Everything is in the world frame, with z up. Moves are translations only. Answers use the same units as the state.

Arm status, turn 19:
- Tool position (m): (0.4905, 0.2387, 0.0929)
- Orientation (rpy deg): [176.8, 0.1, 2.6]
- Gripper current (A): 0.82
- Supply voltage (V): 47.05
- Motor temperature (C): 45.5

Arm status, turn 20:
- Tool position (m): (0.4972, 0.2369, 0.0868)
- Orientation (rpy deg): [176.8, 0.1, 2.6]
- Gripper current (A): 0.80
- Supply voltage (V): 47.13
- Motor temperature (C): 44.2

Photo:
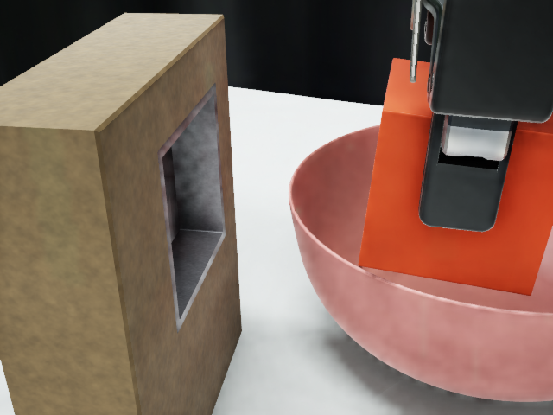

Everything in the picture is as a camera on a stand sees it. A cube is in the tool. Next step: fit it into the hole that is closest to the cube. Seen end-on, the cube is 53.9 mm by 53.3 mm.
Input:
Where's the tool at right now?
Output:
(0.4972, 0.2369, 0.0868)
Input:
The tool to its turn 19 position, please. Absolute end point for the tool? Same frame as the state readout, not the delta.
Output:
(0.4905, 0.2387, 0.0929)
